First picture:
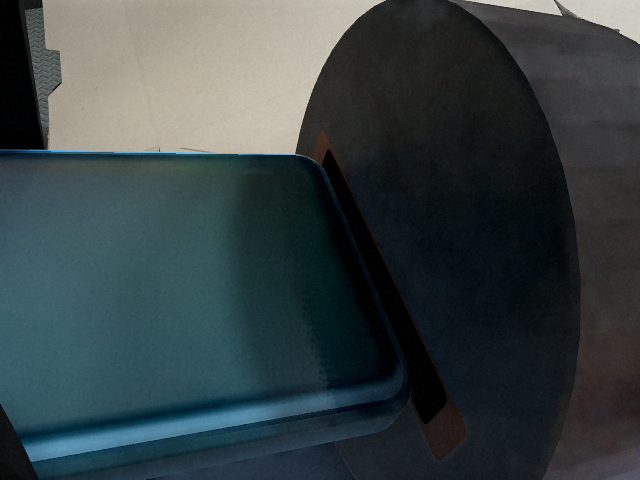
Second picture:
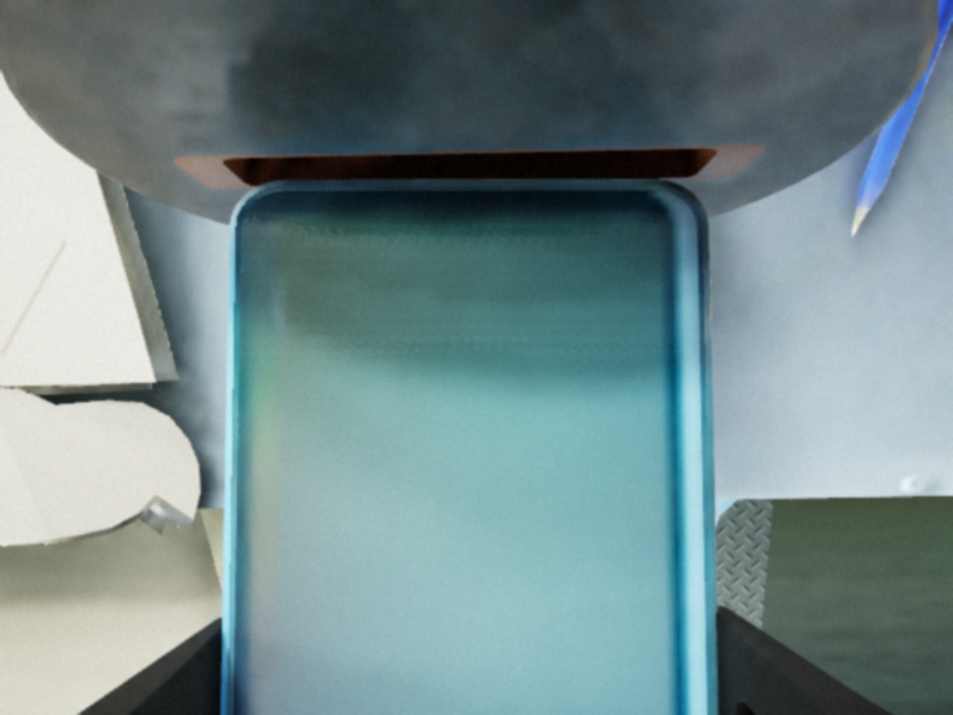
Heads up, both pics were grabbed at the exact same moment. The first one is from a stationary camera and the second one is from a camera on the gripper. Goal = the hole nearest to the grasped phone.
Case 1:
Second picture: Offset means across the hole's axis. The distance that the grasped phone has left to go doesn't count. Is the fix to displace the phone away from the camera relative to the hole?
No

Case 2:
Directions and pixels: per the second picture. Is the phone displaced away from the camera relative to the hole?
Yes
